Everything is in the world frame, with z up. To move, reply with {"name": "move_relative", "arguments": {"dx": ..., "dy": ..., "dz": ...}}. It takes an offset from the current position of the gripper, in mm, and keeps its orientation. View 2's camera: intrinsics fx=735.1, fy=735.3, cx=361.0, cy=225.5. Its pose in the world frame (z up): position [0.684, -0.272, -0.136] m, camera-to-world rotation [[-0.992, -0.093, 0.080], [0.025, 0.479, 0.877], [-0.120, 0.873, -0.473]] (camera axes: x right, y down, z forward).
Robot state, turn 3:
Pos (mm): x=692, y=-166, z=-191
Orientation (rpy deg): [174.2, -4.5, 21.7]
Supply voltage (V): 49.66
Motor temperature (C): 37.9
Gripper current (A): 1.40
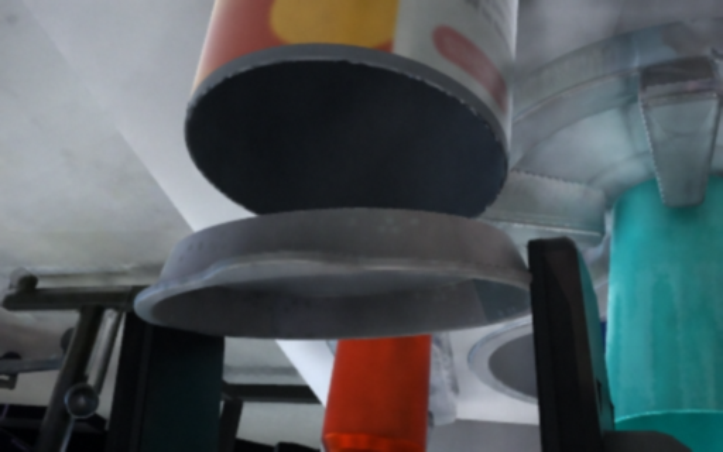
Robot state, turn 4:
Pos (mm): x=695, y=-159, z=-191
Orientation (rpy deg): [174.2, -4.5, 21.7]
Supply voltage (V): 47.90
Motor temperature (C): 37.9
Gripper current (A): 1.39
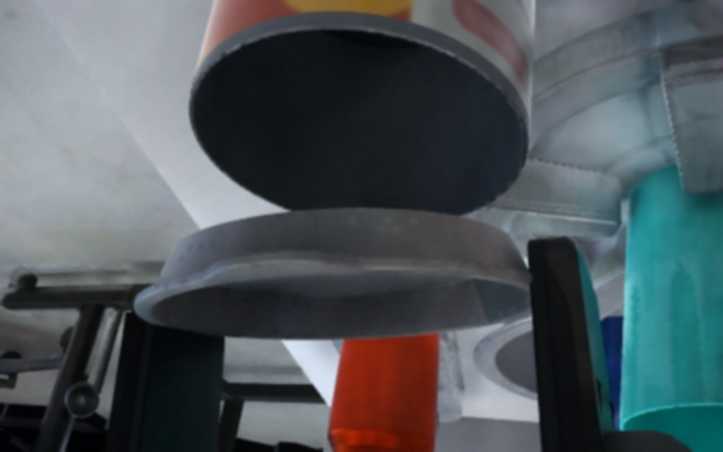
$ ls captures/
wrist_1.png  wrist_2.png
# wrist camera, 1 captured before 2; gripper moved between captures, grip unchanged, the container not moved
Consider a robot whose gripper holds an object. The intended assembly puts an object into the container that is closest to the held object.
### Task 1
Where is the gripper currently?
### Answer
x=695, y=-159, z=-191
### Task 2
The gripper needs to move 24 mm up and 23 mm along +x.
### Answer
{"name": "move_relative", "arguments": {"dx": 23, "dy": 0, "dz": 24}}
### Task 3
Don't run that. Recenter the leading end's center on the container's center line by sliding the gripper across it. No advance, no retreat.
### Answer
{"name": "move_relative", "arguments": {"dx": 1, "dy": 3, "dz": 0}}
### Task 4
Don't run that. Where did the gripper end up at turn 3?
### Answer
x=692, y=-166, z=-191
